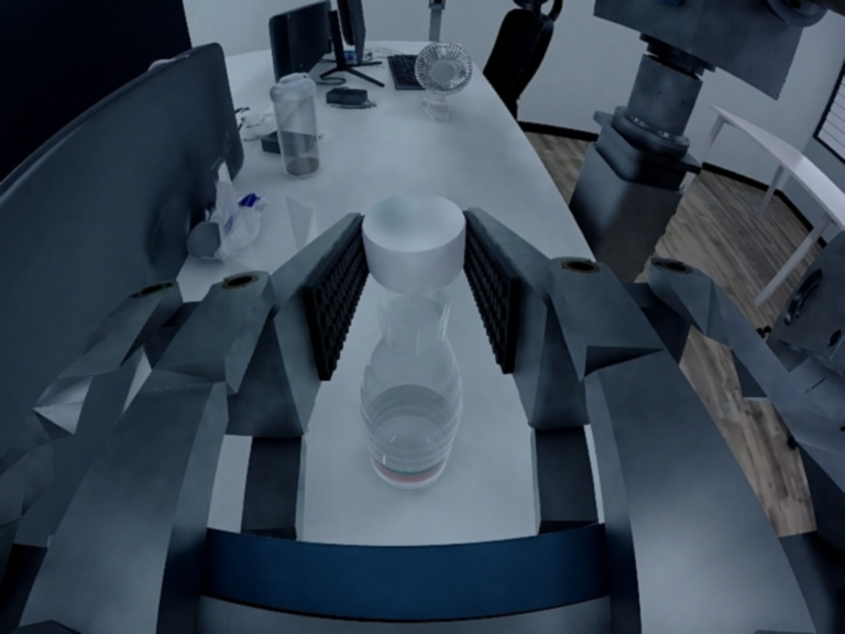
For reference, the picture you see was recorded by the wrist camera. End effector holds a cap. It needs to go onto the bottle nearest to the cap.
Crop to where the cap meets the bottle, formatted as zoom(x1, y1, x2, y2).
zoom(290, 170, 490, 370)
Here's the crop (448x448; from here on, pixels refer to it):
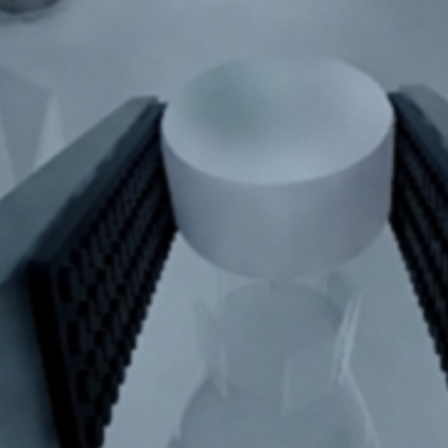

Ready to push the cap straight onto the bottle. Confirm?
Not yet. Swing the cap's upper end 5° right, pivoting on its leading end. Move the cap 4.0 mm closer to the camera. Then guide it straight on.

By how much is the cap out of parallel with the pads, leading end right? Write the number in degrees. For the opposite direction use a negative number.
0

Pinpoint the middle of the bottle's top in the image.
(277, 295)

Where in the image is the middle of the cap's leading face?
(282, 208)

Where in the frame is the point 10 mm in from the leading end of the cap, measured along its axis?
(279, 158)

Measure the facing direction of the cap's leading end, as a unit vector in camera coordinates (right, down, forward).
[0.03, 0.64, 0.76]

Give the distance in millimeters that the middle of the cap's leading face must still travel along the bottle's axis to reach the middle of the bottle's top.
16.1 mm

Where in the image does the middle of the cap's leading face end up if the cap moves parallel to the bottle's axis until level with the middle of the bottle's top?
(278, 277)
